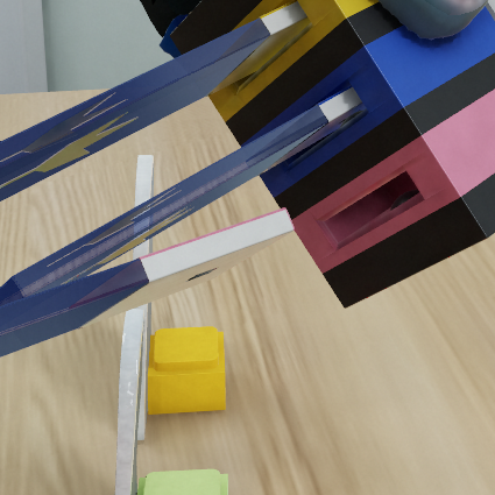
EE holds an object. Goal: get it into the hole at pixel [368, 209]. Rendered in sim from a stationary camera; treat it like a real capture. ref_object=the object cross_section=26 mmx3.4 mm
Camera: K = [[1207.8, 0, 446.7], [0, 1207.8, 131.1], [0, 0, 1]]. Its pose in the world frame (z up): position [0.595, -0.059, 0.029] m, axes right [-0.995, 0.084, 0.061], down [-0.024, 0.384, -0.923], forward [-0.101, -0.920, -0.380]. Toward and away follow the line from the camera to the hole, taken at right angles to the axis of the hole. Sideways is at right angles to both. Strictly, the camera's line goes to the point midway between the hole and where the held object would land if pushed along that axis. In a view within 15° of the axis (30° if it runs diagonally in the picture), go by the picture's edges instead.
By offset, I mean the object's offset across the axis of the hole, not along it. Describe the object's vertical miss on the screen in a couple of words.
Too far up

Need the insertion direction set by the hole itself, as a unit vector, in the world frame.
[-0.69, -0.70, 0.17]

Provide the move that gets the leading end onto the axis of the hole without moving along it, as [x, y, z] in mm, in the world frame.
[2.7, -5.8, -12.4]

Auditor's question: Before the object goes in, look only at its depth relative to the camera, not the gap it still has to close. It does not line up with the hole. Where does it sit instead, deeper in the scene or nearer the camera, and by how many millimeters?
Nearer the camera, 13 mm
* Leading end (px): [248, 244]
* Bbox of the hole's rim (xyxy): [325, 172, 417, 242]
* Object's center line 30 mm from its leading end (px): [48, 316]
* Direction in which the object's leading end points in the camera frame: [0.72, -0.24, 0.65]
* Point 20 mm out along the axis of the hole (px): [279, 268]
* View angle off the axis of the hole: 55 degrees
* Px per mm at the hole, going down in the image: 6.1
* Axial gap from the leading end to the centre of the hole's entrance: 0.030 m
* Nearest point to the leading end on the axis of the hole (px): [232, 300]
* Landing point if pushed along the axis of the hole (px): [389, 154]
